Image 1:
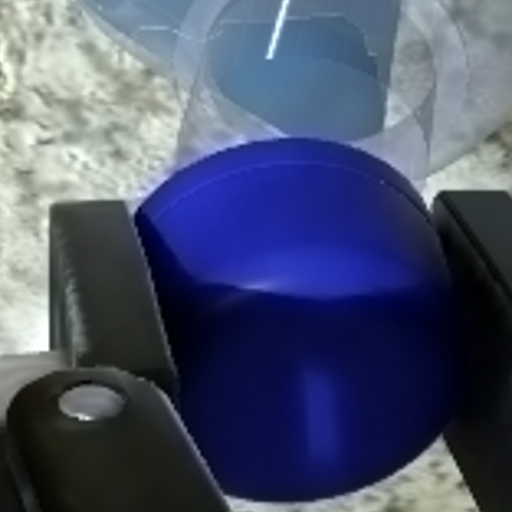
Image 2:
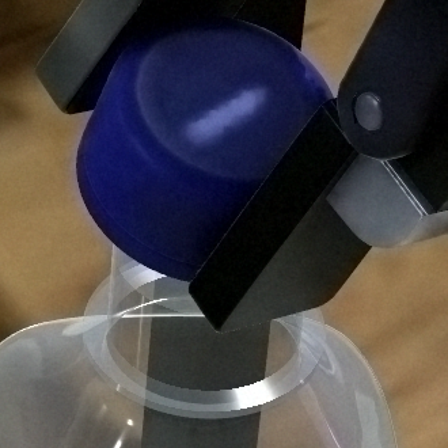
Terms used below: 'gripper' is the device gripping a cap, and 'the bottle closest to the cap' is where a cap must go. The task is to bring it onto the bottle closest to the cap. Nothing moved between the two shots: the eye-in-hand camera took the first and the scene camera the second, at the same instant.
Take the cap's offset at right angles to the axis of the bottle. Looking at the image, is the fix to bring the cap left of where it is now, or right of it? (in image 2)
The fix is to bring it right.
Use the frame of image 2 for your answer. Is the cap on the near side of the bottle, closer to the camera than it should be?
Yes
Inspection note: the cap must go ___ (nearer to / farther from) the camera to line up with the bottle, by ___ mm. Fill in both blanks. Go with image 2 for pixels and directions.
Farther from, 2 mm
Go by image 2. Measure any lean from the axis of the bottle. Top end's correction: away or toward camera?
away
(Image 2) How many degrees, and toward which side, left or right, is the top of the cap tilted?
12 degrees, right
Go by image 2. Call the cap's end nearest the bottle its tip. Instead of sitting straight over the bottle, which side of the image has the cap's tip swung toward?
Left
